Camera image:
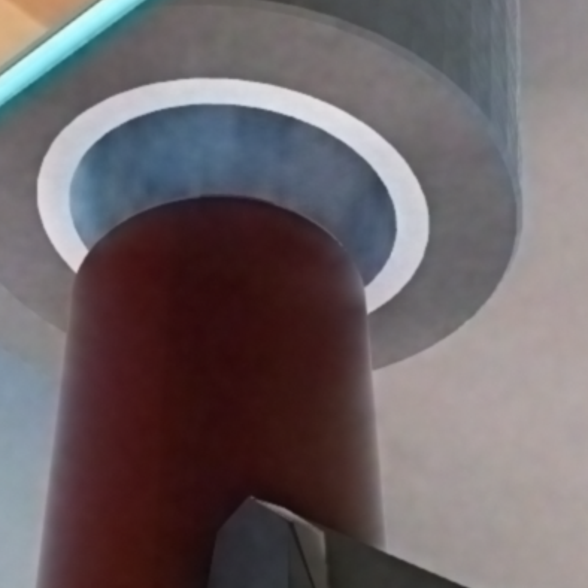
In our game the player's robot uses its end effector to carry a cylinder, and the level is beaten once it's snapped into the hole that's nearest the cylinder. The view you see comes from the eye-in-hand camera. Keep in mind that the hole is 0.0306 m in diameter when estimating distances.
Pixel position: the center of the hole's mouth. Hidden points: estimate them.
(232, 221)
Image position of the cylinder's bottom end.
(219, 304)
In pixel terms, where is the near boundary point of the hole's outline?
(249, 106)
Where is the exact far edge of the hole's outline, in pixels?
(218, 318)
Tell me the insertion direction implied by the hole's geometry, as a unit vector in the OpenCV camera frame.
[0.07, -0.76, 0.64]
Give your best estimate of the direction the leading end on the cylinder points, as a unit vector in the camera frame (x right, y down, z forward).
[-0.04, -0.65, 0.76]
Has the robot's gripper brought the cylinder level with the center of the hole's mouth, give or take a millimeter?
no
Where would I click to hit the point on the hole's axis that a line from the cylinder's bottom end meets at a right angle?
(224, 278)
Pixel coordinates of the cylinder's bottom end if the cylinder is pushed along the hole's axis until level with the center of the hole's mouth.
(227, 246)
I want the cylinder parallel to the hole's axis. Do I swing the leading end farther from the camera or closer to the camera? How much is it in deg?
9.8 deg closer
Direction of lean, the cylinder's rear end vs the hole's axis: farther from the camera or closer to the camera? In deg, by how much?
9.8 deg closer
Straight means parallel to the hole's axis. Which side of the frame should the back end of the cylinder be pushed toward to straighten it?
Left
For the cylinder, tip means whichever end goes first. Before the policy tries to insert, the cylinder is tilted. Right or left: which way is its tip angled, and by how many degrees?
Left, 5.1 degrees
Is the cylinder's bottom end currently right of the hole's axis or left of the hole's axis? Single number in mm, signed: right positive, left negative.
-0.1
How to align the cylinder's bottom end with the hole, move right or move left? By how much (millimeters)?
0.1 mm right
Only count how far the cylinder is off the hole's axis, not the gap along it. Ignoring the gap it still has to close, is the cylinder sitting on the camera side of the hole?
No
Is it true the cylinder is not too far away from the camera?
No
